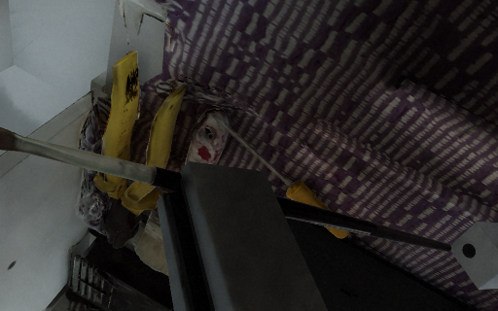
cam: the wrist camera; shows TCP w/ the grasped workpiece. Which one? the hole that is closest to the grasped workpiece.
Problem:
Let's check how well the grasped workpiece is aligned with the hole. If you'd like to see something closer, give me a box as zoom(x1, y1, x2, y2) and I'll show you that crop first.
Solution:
zoom(368, 181, 498, 311)
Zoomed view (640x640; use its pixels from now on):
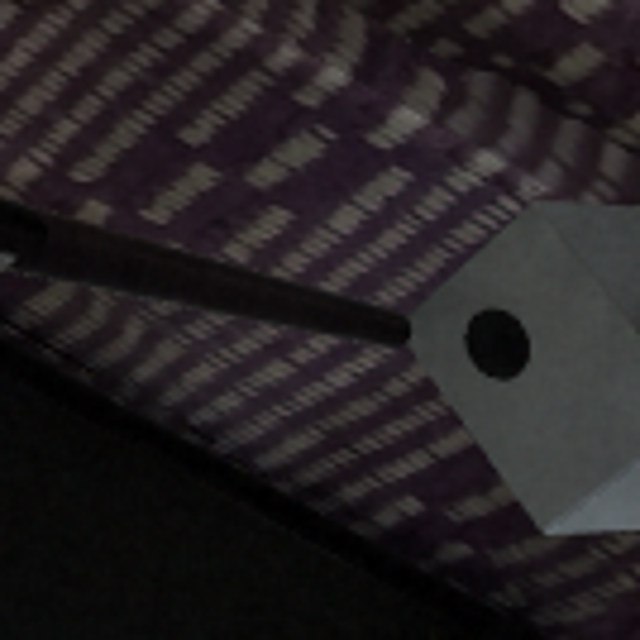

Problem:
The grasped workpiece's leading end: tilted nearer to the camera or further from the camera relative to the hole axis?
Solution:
further

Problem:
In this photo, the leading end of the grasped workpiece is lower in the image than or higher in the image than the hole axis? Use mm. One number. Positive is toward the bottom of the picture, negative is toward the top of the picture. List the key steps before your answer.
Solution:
Leading end at x=400, y=331, hole at x=497, y=344
Gap along the axis ≈ 4.4 mm
Pushed straight in, it lands at x=434, y=331
Its miss has a component of 12.0 px toward the top of the picture
Scale that way ≈ 11.77 px/mm
Offset = 12.0 / 11.77 = 1.0 mm
Final answer: -1.0

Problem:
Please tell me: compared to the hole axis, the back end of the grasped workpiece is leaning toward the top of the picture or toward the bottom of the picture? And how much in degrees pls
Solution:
up, 7°

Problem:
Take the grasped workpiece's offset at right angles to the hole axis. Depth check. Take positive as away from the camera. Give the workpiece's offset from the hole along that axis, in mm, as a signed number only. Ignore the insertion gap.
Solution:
+5.9

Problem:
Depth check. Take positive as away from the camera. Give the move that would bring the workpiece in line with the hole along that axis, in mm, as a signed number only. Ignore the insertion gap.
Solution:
-5.9

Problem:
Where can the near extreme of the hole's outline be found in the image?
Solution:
x=527, y=344

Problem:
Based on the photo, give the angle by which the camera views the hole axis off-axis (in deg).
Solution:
36°

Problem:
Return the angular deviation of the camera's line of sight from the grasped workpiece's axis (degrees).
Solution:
29°

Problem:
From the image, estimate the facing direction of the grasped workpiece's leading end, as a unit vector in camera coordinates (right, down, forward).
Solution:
[0.81, 0.26, 0.52]
